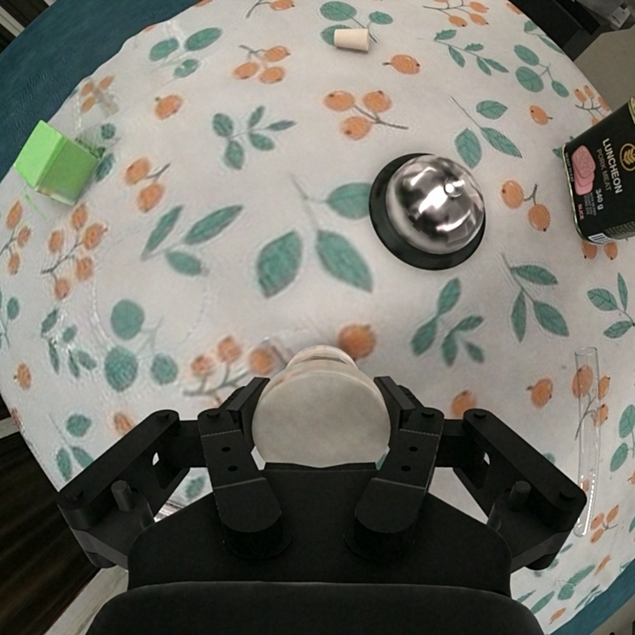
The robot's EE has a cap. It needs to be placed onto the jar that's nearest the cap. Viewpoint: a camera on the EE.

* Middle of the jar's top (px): (321,402)
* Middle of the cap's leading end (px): (321,420)
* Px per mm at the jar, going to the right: 2.0
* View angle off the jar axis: 16 degrees
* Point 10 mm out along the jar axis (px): (321,408)
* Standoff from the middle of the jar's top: 27.1 mm
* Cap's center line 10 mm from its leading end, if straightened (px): (321,428)
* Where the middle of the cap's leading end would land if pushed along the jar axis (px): (321,402)
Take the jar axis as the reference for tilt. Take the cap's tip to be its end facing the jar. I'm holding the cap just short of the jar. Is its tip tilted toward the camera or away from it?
Toward the camera.
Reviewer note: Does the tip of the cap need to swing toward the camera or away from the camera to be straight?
The tip needs to swing 11° away from the camera.
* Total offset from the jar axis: 0.2 mm
